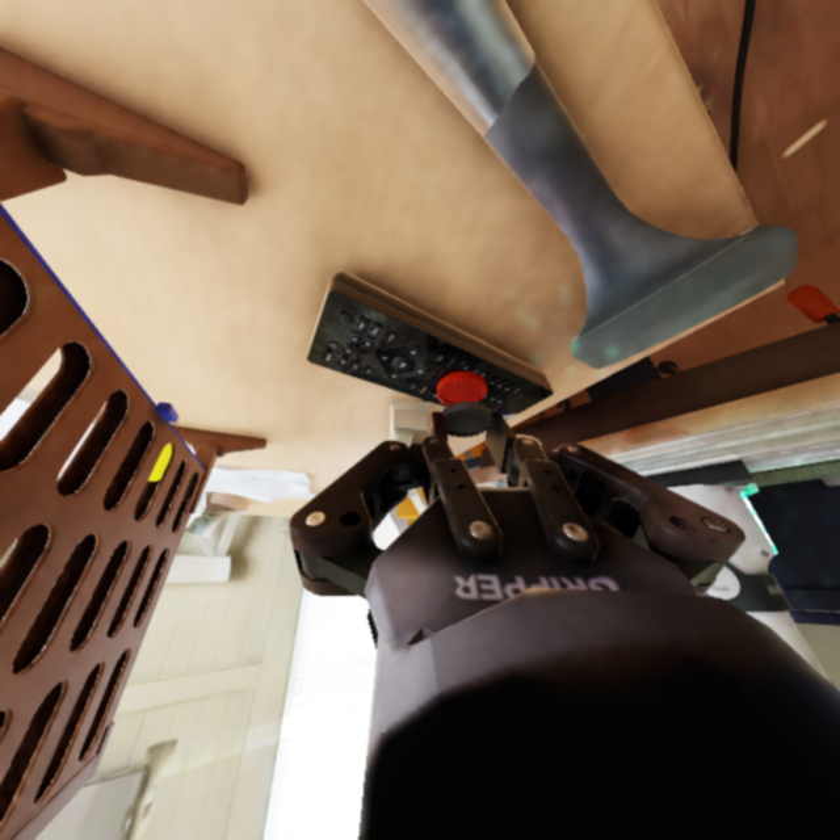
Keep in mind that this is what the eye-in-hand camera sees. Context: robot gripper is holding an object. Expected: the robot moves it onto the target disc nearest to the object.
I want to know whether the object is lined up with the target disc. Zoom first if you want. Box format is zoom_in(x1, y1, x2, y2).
zoom_in(380, 340, 520, 480)
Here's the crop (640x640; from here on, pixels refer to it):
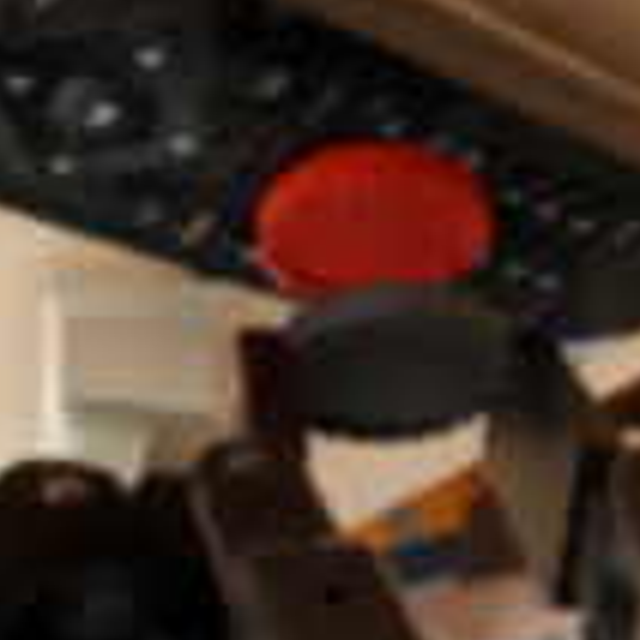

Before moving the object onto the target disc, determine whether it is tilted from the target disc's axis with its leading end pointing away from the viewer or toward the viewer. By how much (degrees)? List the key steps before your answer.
If it were straight, the object would be seen about 61° from end-on
It's seen about 56° from end-on
Its rear end leans 61 - 56 = 5° toward the viewer, so its leading end points away from the viewer
Final answer: Away, 5 deg

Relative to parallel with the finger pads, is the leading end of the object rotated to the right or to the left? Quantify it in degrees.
Unclear from this view: probably between 18 deg left and 12 deg right. A closer look or another angle would help.
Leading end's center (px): (388, 349)
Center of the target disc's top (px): (374, 246)
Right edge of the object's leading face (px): (511, 336)
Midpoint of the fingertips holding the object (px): (383, 389)
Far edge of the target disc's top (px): (381, 305)
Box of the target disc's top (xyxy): [260, 175, 490, 306]
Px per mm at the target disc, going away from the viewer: 3.9
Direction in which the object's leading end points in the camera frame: [0.01, -0.84, 0.55]
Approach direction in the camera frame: [-0.02, -0.87, 0.49]
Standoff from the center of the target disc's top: 17.2 mm
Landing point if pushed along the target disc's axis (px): (376, 247)
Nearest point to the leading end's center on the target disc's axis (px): (386, 348)
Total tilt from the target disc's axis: 4 deg
